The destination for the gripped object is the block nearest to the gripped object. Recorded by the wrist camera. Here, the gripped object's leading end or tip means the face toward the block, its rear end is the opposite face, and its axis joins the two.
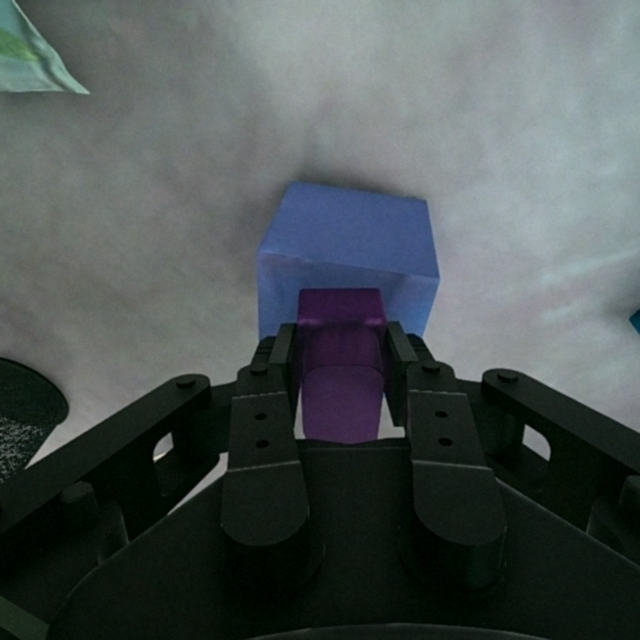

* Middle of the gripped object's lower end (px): (338, 352)
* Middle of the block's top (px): (338, 335)
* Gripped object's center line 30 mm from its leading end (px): (341, 409)
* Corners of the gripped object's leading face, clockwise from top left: (298, 288), (381, 287), (370, 403), (304, 403)
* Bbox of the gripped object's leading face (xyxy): [298, 287, 381, 403]
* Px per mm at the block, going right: 2.4
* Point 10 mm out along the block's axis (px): (335, 352)
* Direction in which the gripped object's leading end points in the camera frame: [0.00, -0.61, 0.79]
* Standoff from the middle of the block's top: 5.5 mm
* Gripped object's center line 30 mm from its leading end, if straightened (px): (330, 410)
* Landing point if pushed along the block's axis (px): (339, 343)
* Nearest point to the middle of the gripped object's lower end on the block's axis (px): (336, 344)
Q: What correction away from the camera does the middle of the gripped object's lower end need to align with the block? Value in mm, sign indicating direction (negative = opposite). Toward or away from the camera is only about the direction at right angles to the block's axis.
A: -4.2
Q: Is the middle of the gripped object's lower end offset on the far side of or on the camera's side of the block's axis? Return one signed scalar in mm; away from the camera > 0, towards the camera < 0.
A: 4.2
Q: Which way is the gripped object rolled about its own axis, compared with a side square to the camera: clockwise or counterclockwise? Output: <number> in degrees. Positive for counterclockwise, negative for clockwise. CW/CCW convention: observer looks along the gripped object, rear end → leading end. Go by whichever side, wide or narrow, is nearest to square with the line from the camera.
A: -3.2
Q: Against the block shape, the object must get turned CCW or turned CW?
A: CW
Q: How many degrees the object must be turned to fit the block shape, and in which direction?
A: 4.9° clockwise
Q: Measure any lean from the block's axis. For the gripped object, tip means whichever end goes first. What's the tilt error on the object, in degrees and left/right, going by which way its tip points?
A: 7.2° left
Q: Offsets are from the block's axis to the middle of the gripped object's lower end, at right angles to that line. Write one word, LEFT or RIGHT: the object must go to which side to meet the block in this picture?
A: LEFT
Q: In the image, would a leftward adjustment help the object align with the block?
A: Yes
